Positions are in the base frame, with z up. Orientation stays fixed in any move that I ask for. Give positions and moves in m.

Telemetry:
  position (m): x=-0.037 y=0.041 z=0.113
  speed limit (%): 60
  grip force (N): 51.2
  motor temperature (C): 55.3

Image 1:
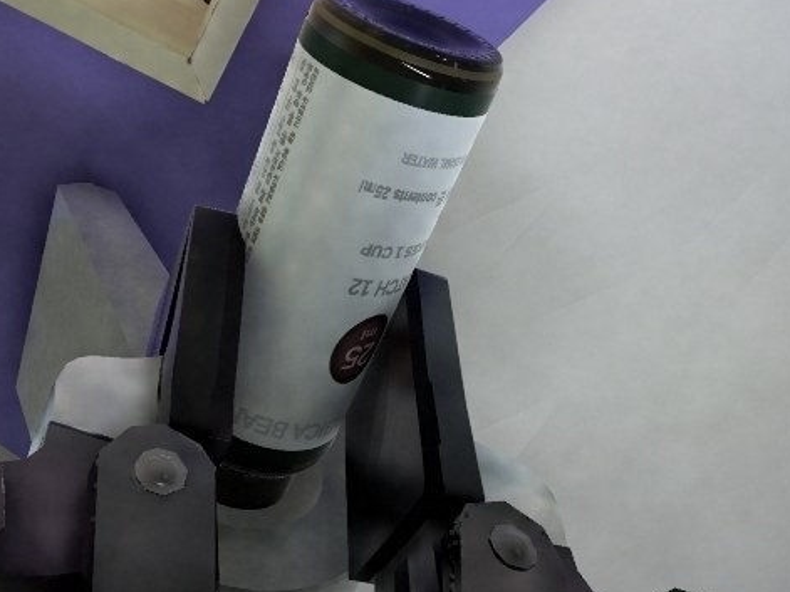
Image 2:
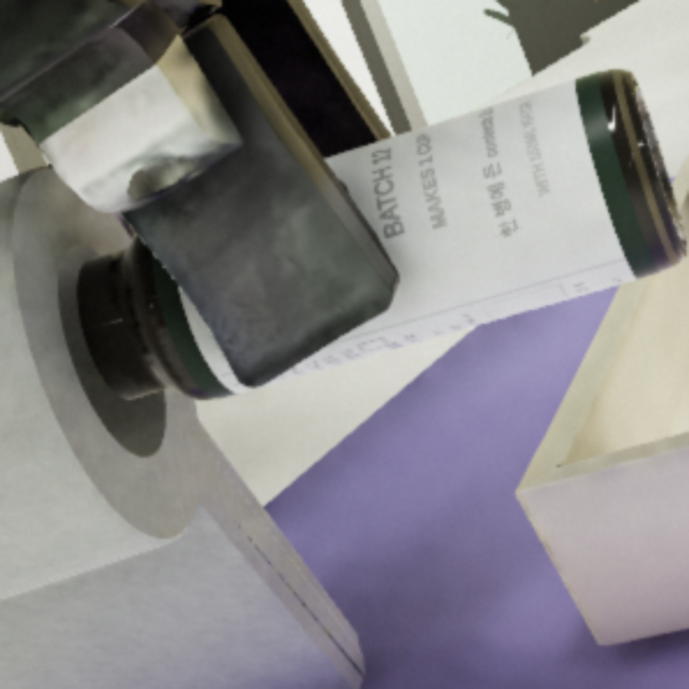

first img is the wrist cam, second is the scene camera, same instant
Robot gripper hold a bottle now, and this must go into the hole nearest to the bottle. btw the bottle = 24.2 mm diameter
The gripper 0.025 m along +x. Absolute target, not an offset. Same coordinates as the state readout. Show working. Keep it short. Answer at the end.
Now at x=-0.037 y=0.041 z=0.113
Move by x=0.025 y=0.000 z=0.000
x: -0.037 + 0.025 = -0.012
y: 0.041 + 0.000 = 0.041
z: 0.113 + 0.000 = 0.113
Answer: x=-0.012 y=0.041 z=0.113
